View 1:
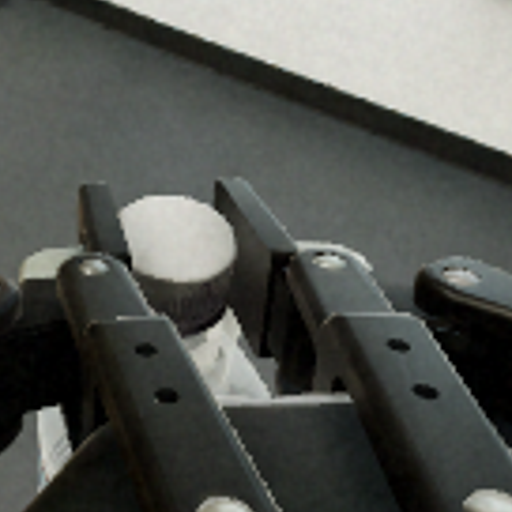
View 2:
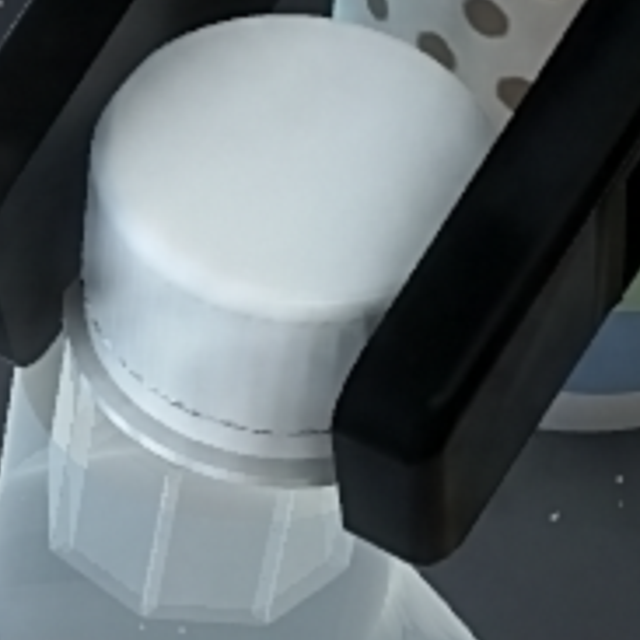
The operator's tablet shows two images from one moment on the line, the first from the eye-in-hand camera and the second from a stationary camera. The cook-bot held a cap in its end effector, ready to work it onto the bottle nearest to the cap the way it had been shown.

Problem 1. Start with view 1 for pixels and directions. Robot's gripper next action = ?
Tilt the cap's tail end 6° toward the viewer, pivoting on its bottom. Move the cap 0.0037 m to the right. Then push it straight on.
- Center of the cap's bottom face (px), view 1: [164, 289]
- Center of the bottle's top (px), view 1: [177, 314]
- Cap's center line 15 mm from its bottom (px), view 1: [173, 239]
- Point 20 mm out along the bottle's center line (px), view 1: [189, 258]
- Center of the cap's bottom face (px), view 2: [276, 326]
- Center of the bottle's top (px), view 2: [223, 377]
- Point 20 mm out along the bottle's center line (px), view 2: [266, 155]
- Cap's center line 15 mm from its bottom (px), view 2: [297, 168]
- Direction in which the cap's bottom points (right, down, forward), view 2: [0.03, 0.65, 0.76]
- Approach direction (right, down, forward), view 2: [-0.03, 0.70, 0.71]
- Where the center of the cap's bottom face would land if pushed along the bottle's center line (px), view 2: [258, 412]
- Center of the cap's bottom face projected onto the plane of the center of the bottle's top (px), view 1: [160, 310]
